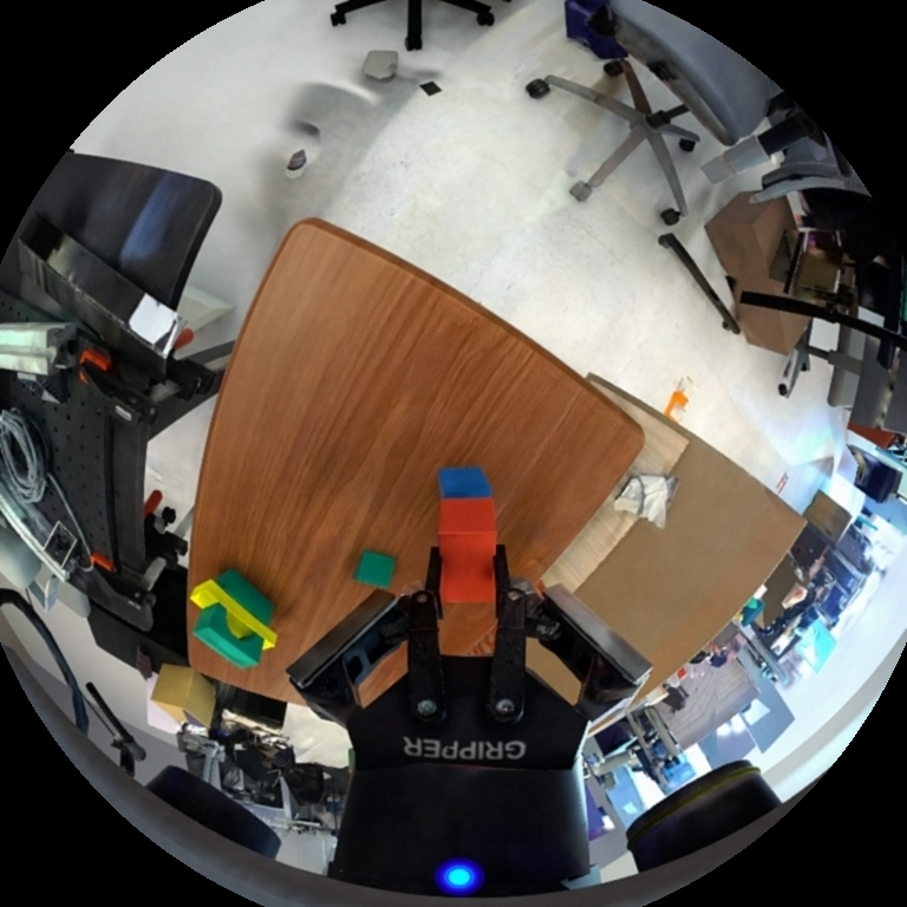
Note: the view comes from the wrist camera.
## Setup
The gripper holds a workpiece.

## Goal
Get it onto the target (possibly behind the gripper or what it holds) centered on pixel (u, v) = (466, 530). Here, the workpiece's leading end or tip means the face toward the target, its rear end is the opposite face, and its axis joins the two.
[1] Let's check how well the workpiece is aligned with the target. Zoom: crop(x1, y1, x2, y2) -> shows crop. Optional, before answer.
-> crop(390, 430, 540, 580)
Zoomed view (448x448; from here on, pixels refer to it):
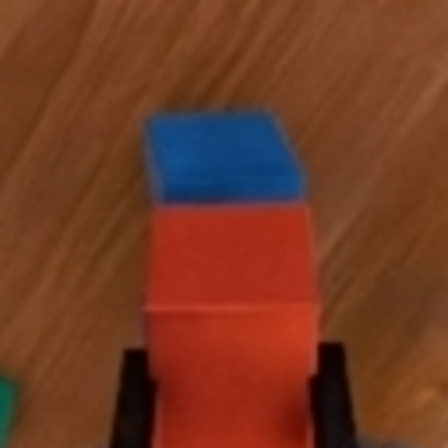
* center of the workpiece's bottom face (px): (234, 316)
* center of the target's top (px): (228, 300)
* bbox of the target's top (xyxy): [157, 175, 308, 407]
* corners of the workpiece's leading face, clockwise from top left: (152, 202), (308, 198), (302, 408), (172, 411)
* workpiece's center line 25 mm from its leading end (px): (234, 407)
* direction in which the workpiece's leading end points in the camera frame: [0.03, -0.50, 0.86]
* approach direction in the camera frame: [-0.18, -0.43, 0.89]
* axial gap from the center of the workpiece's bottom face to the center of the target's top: 0.007 m
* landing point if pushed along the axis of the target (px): (226, 294)

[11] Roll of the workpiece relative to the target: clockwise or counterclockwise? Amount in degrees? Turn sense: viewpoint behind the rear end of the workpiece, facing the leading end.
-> counterclockwise, 5.8°

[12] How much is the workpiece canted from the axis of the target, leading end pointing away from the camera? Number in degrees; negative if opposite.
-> -1.2

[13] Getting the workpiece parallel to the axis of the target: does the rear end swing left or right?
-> right

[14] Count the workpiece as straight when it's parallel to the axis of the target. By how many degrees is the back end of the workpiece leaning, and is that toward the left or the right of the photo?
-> 12.7°, toward the left.

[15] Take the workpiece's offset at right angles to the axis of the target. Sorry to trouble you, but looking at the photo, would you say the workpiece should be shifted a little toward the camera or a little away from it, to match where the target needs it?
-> away

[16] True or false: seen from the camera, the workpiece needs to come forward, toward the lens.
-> False
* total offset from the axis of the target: 0.002 m
